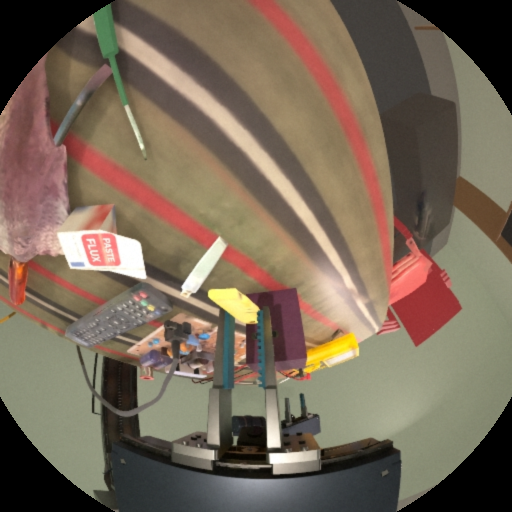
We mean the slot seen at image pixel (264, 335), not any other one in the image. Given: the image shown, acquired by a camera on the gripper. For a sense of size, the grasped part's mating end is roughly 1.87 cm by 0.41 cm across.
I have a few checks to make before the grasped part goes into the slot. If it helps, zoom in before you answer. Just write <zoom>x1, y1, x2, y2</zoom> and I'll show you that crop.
<zoom>190, 230, 310, 350</zoom>
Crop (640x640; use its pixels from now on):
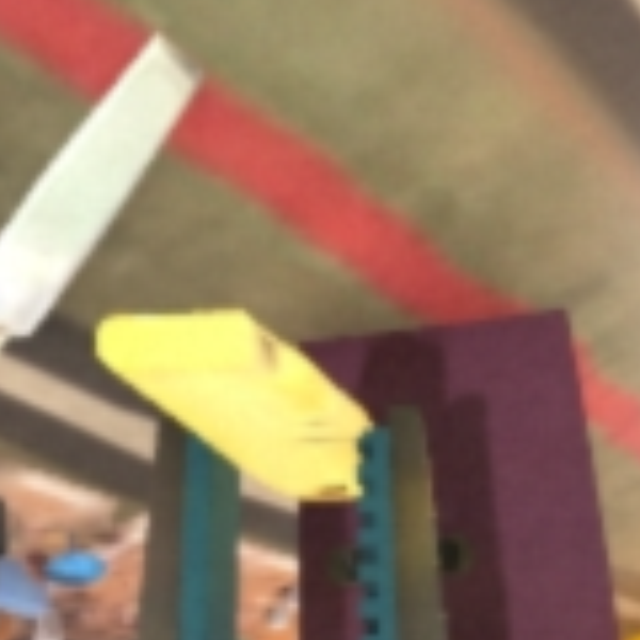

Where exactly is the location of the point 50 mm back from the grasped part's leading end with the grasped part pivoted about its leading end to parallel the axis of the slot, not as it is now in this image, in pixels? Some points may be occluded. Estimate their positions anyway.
(274, 312)

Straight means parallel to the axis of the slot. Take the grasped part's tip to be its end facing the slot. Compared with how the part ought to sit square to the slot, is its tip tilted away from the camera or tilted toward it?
Away from the camera

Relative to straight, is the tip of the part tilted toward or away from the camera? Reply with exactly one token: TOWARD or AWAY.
AWAY

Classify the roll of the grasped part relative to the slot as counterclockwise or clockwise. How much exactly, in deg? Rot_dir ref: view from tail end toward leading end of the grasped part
Clockwise, 1°

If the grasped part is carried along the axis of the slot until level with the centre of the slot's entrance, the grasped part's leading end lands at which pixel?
(367, 533)

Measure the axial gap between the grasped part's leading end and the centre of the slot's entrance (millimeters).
19.9 mm

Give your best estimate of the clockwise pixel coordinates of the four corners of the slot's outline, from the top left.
(340, 550), (458, 538), (460, 570), (340, 582)

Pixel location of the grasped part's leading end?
(347, 486)

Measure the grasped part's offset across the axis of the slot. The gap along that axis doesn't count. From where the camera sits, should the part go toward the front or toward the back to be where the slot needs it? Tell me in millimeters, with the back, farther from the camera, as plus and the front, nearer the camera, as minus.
-7.2 mm

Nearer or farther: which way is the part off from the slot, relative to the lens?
Farther

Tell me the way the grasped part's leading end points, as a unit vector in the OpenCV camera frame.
[0.15, 0.44, 0.88]

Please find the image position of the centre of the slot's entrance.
(399, 560)

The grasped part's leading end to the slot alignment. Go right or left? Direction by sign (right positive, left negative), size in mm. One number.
3.4

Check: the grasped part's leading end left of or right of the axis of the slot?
Left
